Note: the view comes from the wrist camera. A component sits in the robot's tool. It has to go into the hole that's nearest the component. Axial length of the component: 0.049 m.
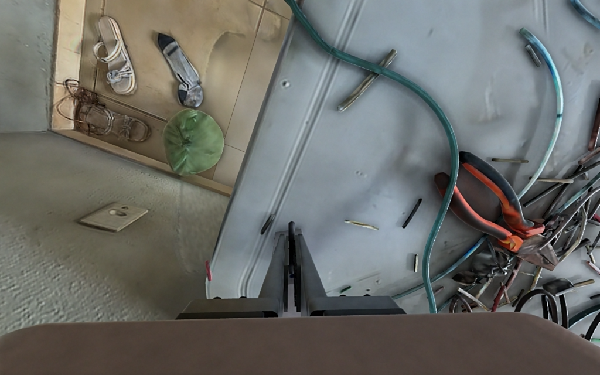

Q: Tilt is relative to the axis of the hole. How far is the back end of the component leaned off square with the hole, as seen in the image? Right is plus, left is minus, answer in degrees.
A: 8°
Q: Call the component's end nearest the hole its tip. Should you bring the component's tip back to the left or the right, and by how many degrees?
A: The right, 8°
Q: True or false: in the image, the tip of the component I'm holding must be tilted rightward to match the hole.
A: True
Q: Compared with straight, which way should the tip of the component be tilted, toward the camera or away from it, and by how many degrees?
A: Toward the camera, 9°
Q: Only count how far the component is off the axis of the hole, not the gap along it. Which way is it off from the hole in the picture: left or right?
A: Left
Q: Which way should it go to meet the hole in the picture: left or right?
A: Right
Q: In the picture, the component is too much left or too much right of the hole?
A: Too much left
